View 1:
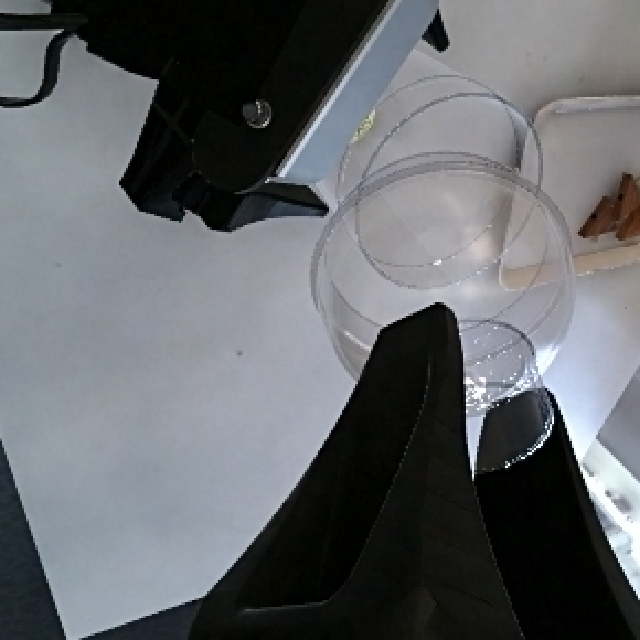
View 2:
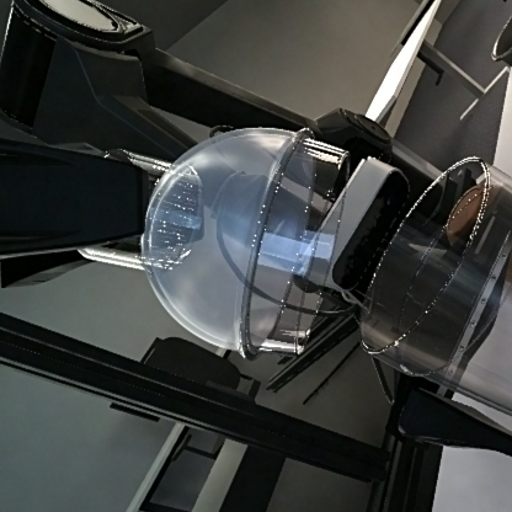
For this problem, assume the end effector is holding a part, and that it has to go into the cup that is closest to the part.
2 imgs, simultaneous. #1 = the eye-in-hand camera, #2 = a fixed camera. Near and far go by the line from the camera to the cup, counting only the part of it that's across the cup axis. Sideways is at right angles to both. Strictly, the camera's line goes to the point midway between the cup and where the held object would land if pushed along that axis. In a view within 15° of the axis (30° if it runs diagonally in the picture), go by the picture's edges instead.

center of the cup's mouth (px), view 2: [416, 249]
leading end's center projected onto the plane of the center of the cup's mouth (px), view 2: [386, 286]
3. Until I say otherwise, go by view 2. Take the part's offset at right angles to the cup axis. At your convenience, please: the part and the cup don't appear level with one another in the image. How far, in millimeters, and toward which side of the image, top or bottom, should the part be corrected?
Toward the top, 18.5 mm
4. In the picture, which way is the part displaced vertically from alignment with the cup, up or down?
Down
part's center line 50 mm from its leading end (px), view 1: [460, 361]
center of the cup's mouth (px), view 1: [455, 202]
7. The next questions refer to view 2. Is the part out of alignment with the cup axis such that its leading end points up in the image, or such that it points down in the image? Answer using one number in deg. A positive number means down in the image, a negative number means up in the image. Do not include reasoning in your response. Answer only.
-16
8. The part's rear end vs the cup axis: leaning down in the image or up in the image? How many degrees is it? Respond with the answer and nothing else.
down, 16°
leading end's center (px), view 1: [438, 256]
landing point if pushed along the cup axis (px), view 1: [406, 220]
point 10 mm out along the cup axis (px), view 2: [395, 236]
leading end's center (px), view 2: [326, 253]
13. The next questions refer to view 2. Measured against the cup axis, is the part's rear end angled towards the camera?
no
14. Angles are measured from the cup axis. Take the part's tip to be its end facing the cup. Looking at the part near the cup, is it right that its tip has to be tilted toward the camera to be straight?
No
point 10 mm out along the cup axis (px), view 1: [467, 213]
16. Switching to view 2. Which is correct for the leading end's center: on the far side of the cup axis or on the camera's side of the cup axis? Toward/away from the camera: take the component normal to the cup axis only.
far side
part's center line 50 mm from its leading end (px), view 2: [184, 221]
